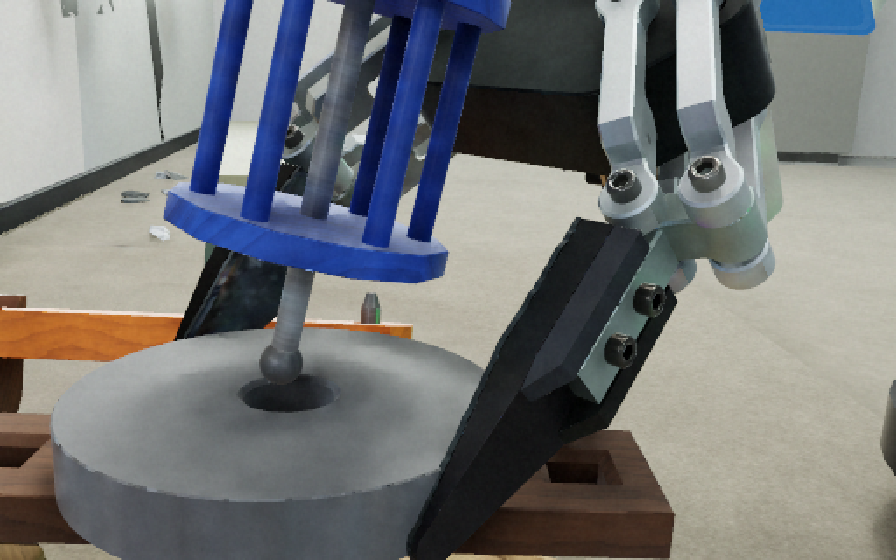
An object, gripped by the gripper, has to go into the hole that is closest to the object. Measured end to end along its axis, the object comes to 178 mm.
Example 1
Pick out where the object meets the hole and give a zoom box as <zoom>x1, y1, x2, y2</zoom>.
<zoom>160, 230, 390, 460</zoom>
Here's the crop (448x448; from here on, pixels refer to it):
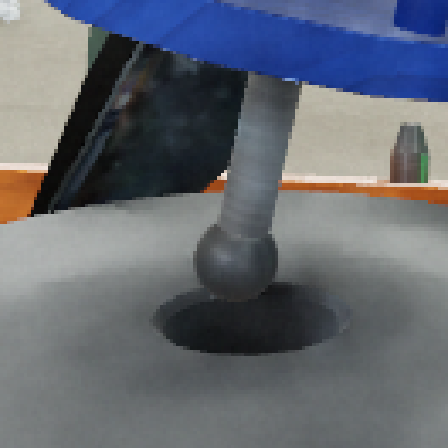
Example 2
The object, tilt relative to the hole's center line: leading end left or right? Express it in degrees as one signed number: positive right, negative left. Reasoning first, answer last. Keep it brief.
Leading end at (228, 298)
20 mm back along its center line: (271, 98)
If it were straight, that would be at (226, 95)
The difference has a component of 45.5 px right
At about 10.93 px/mm, that's 45.5 / 10.93 = 4.2 mm
Its rear end leans asin(4.2 / 20) = 12° that way, so its leading end points left
Answer: -12
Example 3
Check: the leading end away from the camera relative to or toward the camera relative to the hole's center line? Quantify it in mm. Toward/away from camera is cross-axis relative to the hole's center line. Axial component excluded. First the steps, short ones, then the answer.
Leading end at (228, 298), hole at (252, 317)
Gap along the axis ≈ 1.0 mm
Pushed straight in, it lands at (228, 308)
Its miss has a component of 9.6 px away from the camera
Scale that way ≈ 3.92 px/mm
Offset = 9.6 / 3.92 = 2.4 mm
Answer: away, 2.4 mm
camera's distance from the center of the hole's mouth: 16.0 cm
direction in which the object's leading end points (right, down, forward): [-0.24, 0.96, 0.18]
